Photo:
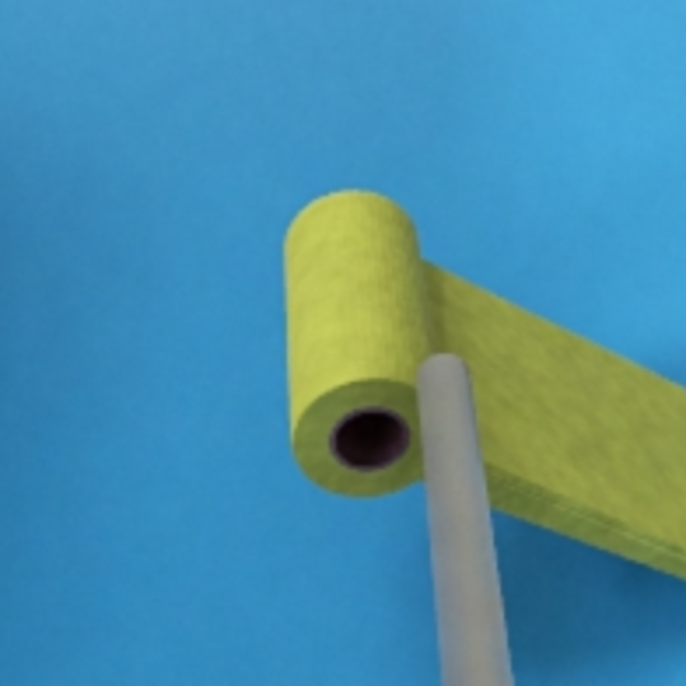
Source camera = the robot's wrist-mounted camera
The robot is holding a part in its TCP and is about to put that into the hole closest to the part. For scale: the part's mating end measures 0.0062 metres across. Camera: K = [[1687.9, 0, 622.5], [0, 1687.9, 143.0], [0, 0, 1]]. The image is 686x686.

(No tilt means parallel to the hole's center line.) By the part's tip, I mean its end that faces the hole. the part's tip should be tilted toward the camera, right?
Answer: yes
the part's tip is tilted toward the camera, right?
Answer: no
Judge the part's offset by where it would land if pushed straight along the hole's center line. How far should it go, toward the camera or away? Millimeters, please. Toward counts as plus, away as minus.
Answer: -8.9 mm
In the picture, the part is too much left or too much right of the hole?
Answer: Too much right
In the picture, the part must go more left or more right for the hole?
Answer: More left
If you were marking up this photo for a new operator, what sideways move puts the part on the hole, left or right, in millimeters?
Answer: Left, 9.0 mm
